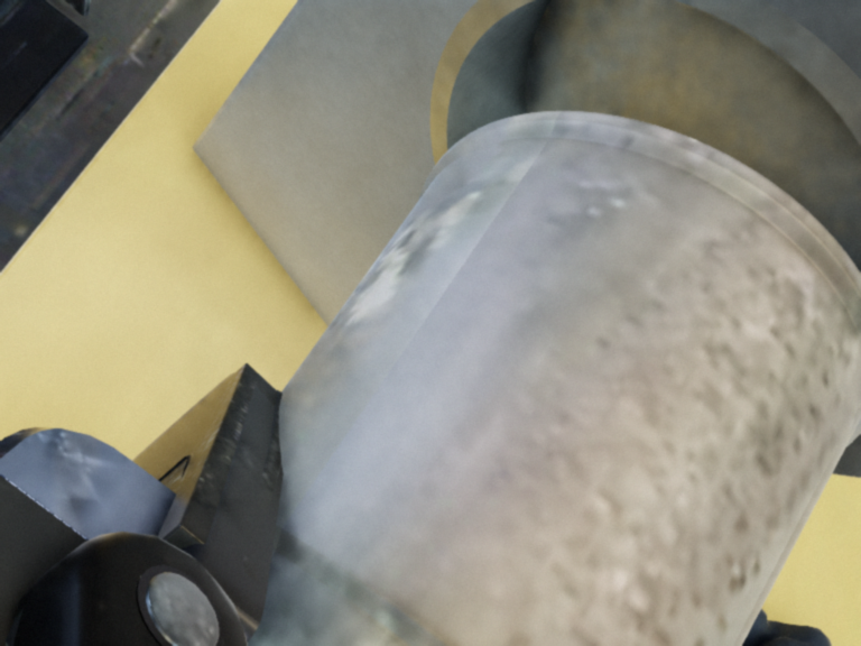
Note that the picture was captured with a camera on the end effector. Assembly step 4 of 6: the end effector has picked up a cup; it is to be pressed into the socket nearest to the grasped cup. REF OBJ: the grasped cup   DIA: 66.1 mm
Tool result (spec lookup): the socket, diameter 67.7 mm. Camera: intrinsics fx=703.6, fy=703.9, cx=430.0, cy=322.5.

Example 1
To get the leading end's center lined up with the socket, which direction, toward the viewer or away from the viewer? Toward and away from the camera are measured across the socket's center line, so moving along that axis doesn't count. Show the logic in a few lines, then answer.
Leading end at (615, 313), socket at (625, 231)
Gap along the axis ≈ 8.6 mm
Pushed straight in, it lands at (649, 277)
Its miss has a component of 18.8 px away from the viewer
Scale that way ≈ 4.66 px/mm
Offset = 18.8 / 4.66 = 4.0 mm
Answer: toward
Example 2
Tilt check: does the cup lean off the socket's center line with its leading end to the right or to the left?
left
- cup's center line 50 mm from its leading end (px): (411, 632)
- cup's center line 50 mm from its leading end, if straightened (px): (362, 590)
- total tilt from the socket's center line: 8 deg
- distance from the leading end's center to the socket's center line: 8.0 mm
